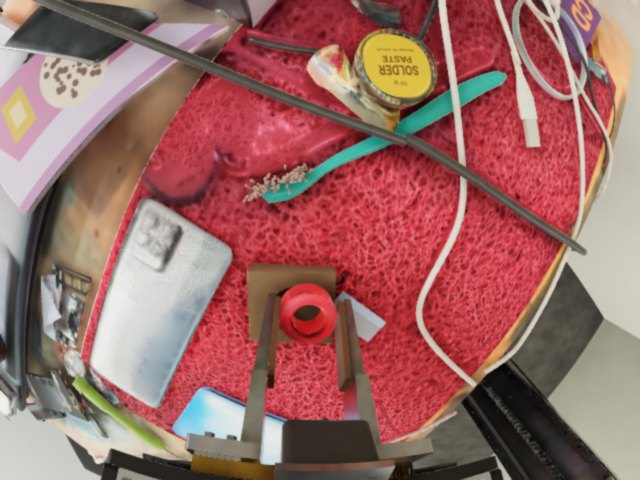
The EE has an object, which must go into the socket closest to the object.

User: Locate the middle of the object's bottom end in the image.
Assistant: (305, 308)
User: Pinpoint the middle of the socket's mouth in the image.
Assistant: (296, 311)
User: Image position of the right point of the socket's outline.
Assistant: (322, 311)
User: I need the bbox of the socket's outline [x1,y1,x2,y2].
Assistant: [269, 286, 322, 333]
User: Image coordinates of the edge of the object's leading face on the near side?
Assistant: (306, 282)
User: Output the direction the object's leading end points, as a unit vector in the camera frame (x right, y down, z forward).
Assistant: [-0.14, -0.20, 0.97]
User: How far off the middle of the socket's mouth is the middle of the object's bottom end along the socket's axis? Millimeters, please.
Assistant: 5.1 mm
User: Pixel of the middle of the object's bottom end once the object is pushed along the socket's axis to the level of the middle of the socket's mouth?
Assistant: (305, 304)
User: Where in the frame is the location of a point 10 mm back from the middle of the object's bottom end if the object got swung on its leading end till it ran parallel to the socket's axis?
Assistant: (306, 315)
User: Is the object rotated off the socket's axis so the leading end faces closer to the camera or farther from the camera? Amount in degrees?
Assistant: 1° farther
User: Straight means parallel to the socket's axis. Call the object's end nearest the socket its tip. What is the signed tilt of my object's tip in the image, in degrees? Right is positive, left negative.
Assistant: -5°
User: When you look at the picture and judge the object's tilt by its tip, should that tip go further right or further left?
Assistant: The tip should go further right.
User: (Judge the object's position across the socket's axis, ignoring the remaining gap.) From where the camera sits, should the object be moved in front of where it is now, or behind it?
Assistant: behind
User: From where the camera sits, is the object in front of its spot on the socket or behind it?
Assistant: in front
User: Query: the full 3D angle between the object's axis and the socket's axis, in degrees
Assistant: 5
